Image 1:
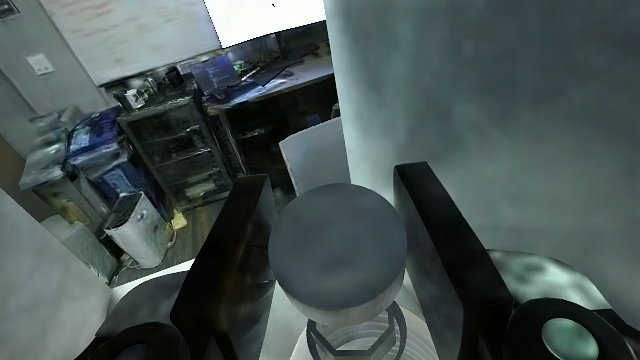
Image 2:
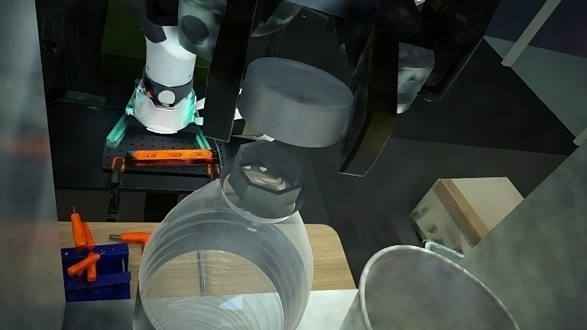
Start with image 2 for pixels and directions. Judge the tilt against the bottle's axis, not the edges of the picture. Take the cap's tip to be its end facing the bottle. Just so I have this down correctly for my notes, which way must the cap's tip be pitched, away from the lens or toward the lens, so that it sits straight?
Away
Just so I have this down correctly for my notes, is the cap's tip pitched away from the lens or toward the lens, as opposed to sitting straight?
Toward
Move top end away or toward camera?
toward
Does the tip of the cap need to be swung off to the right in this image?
No.
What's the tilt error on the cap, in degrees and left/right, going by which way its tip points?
3° right
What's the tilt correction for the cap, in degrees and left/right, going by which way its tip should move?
3° left
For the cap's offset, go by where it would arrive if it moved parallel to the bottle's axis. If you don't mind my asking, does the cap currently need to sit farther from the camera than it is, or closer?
farther
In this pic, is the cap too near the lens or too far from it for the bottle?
Too near
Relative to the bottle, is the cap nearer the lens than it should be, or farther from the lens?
Nearer
